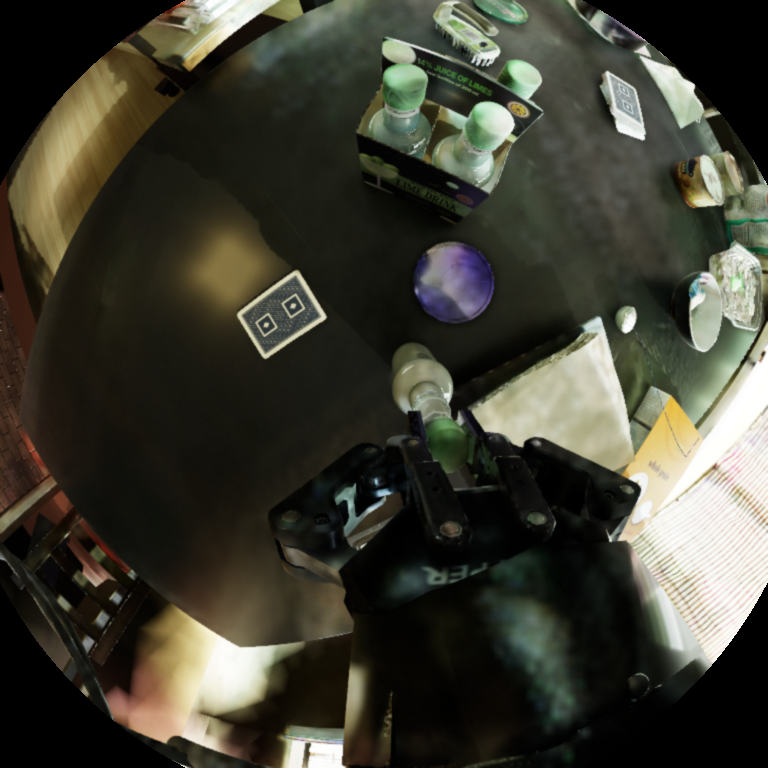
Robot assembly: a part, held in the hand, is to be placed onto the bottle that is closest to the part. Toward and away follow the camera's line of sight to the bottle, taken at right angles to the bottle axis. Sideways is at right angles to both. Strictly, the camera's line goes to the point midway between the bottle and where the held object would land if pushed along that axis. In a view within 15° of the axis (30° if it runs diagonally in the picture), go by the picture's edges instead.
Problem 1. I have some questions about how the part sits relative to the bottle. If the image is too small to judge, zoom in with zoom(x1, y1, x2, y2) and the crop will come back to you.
zoom(390, 390, 490, 490)
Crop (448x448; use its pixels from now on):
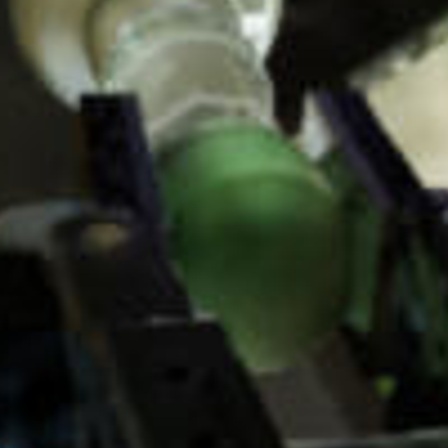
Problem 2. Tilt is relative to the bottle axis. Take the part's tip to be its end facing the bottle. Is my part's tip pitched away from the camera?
Yes.
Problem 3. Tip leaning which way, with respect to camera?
Away from the camera.
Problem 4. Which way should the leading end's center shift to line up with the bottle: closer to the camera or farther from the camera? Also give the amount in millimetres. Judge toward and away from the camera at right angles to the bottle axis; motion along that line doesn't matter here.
closer, 4.7 mm
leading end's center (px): (224, 210)
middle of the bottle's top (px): (210, 163)
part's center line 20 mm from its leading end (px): (252, 270)
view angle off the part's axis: 22°
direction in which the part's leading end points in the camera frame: [0.02, -0.17, 0.99]
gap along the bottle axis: 4.6 mm
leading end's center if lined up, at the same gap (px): (216, 179)
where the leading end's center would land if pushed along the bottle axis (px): (218, 194)
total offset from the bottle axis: 4.7 mm
